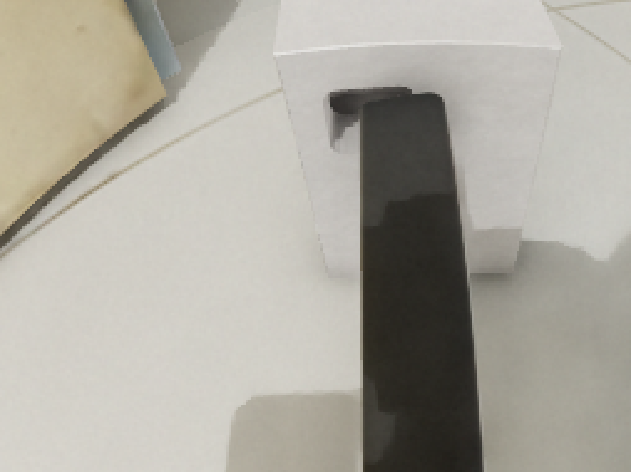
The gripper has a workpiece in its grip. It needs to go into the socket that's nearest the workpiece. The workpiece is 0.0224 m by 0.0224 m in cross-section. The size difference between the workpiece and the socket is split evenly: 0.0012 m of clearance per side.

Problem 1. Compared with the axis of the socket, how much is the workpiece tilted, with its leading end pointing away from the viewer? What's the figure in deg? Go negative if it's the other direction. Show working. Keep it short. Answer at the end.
If it were straight, the workpiece would be seen about 39° from end-on
It's seen about 38° from end-on
Its tail end leans 39 - 38 = 1° toward the viewer, so its leading end points away from the viewer
Answer: 1
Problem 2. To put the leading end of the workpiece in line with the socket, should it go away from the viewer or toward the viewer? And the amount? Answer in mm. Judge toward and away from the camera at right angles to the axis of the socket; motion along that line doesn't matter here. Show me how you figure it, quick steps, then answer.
Leading end at (406, 125), socket at (371, 121)
Gap along the axis ≈ 2.9 mm
Pushed straight in, it lands at (406, 119)
Its miss has a component of 0.0 px toward the viewer
Scale that way ≈ 2.59 px/mm
Offset = 0.0 / 2.59 = 0.0 mm
Answer: 0.0 mm
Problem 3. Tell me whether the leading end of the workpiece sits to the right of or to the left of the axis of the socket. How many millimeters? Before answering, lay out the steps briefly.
Leading end at (406, 125), socket at (371, 121)
Gap along the axis ≈ 2.9 mm
Pushed straight in, it lands at (406, 119)
Its miss has a component of 34.5 px to the right
Scale that way ≈ 3.69 px/mm
Offset = 34.5 / 3.69 = 9.3 mm
Answer: 9.3 mm right
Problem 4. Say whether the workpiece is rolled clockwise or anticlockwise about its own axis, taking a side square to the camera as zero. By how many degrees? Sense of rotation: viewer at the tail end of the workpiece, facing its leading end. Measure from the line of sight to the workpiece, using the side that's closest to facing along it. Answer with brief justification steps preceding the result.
Across its leading end, its midline runs from (366, 131) to (448, 120)
Square to the camera, that would run from (365, 128) to (448, 123)
So it's rolled about 7° anticlockwise
Answer: 7 degrees anticlockwise
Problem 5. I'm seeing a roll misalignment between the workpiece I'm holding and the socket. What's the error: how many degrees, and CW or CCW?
9° CCW
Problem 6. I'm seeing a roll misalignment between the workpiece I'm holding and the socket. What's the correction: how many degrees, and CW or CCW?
9° CW
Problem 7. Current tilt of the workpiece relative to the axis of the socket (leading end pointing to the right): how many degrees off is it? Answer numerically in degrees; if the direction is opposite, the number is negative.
1
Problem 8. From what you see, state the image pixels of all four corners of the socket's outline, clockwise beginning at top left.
(320, 92), (416, 85), (417, 149), (331, 155)
